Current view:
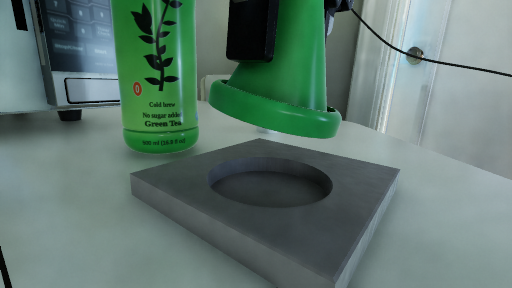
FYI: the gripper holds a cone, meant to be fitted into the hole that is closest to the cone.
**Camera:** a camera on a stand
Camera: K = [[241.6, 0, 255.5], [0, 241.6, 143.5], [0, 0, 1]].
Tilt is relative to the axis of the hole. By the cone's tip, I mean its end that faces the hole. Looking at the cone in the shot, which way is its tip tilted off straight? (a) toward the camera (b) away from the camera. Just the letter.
b
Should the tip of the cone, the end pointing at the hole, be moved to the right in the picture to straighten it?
Yes
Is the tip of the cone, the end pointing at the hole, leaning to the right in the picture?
No
